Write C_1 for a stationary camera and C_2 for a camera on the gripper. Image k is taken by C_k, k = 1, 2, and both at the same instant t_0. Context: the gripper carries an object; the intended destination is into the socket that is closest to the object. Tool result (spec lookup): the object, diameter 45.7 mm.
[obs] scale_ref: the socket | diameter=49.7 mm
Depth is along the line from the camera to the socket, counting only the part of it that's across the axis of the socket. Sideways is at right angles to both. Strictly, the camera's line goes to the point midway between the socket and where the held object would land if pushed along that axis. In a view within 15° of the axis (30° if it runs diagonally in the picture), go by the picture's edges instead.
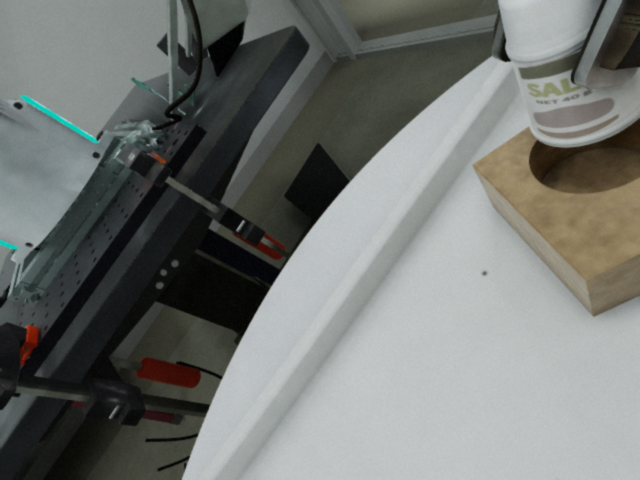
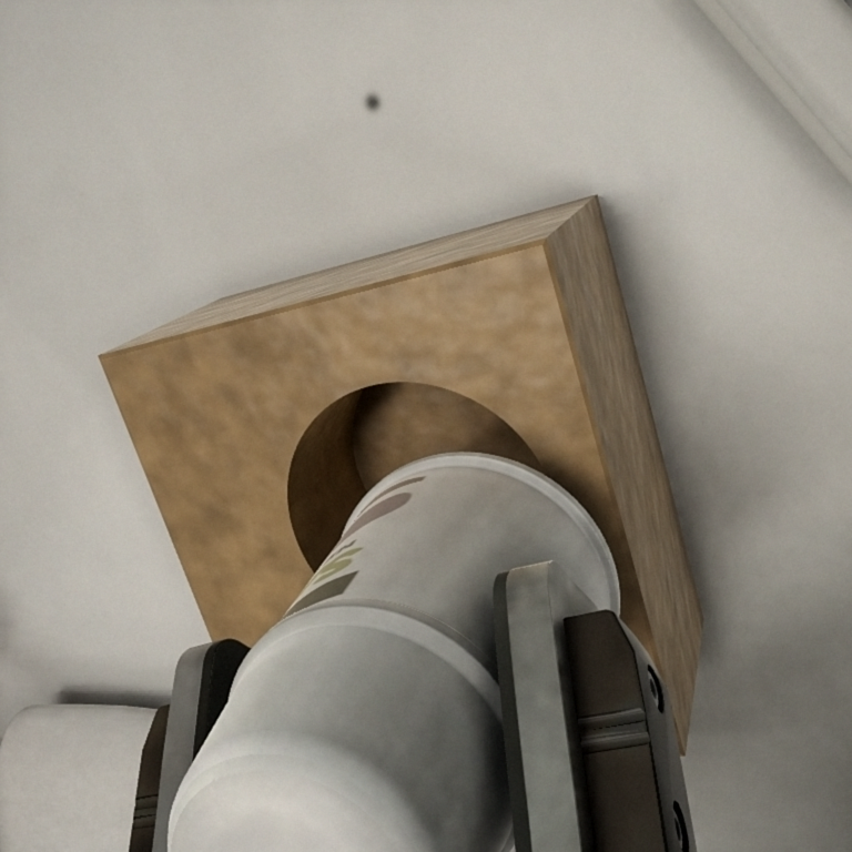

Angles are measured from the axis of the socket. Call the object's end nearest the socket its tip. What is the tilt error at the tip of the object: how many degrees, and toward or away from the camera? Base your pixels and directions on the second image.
6° away from the camera

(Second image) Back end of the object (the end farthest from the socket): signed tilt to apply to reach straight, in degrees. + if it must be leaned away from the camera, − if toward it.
6°

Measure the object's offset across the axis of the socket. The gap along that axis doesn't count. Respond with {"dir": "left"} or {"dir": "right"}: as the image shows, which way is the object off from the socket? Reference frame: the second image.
{"dir": "right"}
